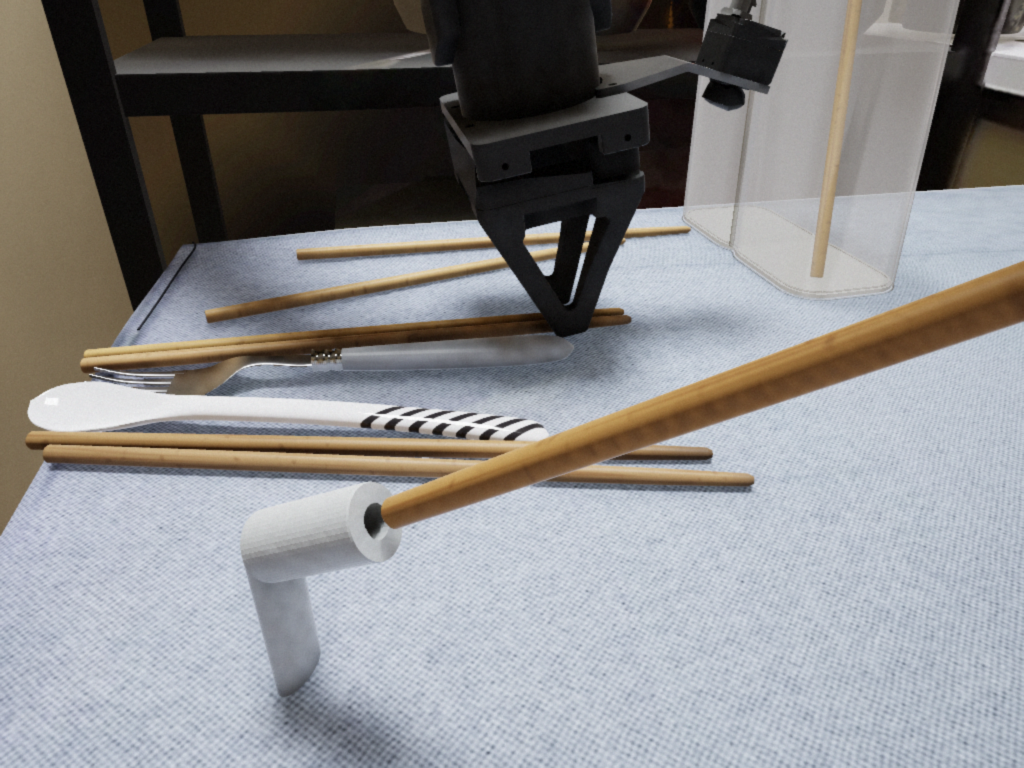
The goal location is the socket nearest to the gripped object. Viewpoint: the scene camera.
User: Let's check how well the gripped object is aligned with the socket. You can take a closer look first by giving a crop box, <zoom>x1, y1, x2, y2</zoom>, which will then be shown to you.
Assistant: <zoom>320, 430, 500, 610</zoom>
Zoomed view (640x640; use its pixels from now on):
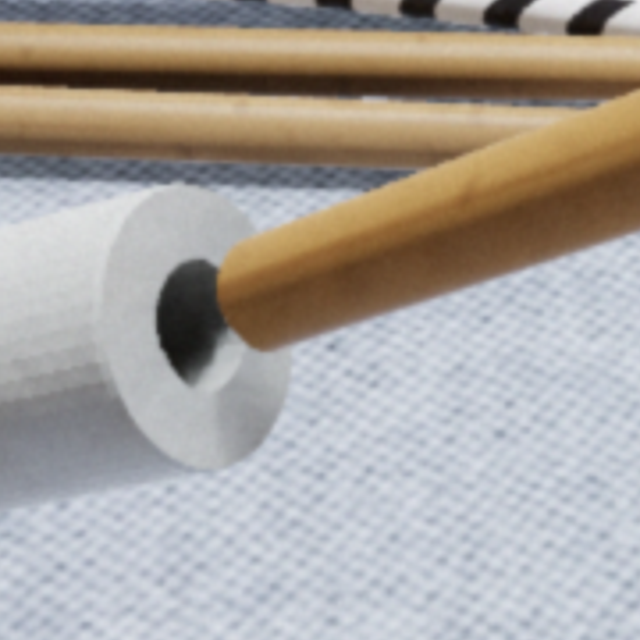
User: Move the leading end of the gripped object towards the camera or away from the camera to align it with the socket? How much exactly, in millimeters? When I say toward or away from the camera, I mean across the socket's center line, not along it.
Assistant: towards, 1 mm
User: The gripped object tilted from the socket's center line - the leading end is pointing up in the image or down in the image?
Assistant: down
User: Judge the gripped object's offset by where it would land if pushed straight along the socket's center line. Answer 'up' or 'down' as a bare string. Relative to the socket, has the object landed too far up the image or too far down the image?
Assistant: up
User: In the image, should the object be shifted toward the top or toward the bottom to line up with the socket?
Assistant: Toward the bottom
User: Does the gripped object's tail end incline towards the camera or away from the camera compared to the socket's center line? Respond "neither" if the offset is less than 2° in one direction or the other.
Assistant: towards
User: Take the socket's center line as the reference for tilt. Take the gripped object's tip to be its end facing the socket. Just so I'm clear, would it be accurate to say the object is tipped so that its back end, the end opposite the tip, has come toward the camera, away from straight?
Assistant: Yes
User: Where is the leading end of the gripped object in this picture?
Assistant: [254, 296]
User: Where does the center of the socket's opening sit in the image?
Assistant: [201, 324]
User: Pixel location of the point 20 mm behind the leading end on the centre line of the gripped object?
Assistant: [519, 203]
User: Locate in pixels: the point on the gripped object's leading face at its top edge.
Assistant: [240, 239]
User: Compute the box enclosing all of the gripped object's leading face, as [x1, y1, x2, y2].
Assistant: [210, 239, 297, 354]
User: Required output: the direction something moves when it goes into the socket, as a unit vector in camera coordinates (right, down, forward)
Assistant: [-0.85, 0.26, 0.46]
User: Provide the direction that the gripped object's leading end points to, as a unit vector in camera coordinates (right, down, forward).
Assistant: [-0.77, 0.34, 0.54]
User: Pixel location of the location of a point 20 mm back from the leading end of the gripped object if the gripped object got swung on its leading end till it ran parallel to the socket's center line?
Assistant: [551, 228]
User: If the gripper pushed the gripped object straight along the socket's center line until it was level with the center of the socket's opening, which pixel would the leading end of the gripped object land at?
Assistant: [205, 307]
